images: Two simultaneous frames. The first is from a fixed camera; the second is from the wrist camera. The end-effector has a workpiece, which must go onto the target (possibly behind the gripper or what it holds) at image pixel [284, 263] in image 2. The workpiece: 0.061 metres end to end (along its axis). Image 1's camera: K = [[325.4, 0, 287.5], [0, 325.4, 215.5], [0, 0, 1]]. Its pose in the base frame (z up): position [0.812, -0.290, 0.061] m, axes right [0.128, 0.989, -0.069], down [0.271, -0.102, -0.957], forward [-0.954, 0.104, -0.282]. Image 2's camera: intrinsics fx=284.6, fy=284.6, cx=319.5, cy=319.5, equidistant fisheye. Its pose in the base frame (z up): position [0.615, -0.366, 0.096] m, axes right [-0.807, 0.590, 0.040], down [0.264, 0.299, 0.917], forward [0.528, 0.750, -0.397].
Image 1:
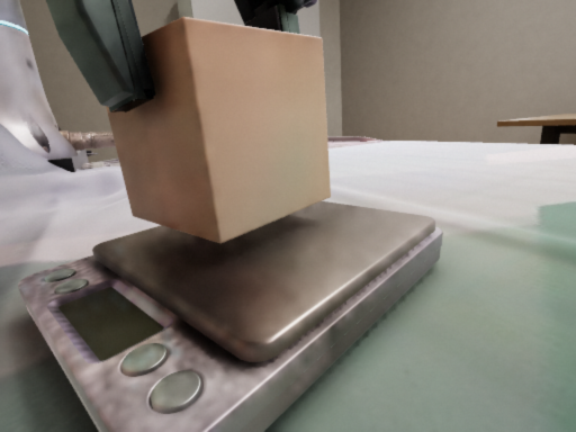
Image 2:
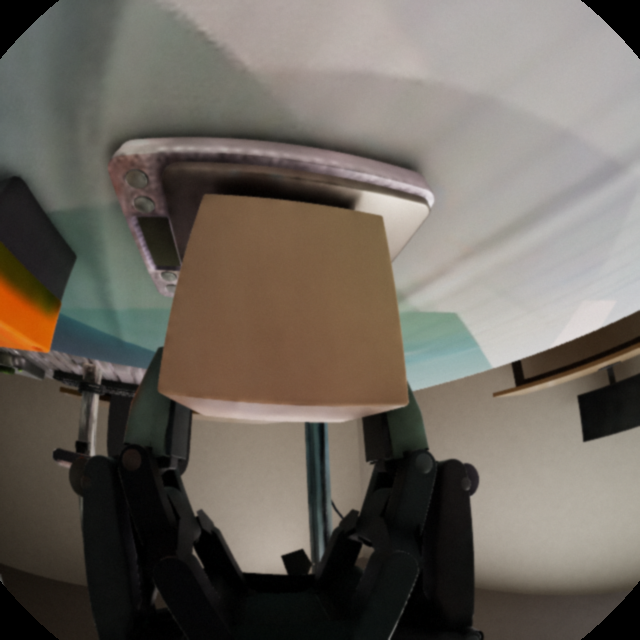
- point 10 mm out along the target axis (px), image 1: [263, 206]
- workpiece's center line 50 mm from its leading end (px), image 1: [214, 79]
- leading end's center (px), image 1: [232, 207]
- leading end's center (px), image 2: [285, 255]
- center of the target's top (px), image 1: [265, 231]
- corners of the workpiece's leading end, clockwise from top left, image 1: [132, 217], [239, 186], [331, 197], [221, 245]
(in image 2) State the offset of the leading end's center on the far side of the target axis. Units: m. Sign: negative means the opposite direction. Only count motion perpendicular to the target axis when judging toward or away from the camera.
-0.0171
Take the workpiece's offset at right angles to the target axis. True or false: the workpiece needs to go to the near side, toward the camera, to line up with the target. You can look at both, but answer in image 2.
False
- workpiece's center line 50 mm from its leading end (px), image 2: [279, 382]
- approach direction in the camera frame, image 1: [0.07, 0.96, 0.28]
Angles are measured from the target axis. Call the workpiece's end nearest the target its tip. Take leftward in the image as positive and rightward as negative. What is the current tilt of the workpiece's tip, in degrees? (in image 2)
-2°
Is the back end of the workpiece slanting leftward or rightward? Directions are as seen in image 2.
It slants leftward.
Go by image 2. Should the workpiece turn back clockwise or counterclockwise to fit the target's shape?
clockwise
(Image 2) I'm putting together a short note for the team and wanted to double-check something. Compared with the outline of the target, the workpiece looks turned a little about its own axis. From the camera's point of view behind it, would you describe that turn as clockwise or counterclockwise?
Counterclockwise
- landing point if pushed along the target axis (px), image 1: [235, 225]
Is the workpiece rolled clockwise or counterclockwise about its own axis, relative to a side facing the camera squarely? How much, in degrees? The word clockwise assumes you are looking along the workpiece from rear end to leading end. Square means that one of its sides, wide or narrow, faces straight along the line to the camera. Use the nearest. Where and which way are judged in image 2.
clockwise, 4 deg
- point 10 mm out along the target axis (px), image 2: [284, 281]
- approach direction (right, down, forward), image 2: [-0.04, -0.92, 0.40]
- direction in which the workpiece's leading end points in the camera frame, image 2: [-0.01, -0.92, 0.40]
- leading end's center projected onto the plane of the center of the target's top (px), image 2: [285, 239]
